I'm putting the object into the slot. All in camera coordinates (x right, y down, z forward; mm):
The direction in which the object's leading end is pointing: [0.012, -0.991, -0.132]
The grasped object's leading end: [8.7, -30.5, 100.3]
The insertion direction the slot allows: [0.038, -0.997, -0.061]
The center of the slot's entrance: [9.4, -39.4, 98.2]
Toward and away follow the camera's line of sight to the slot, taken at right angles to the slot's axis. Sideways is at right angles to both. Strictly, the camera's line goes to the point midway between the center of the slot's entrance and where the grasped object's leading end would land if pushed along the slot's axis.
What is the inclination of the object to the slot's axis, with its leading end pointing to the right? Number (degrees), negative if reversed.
-1
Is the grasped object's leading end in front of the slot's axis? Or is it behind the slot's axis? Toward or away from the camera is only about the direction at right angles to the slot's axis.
behind
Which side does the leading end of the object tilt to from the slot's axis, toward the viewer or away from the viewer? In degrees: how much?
toward, 4°
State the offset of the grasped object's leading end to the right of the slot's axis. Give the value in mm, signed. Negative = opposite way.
-0.5
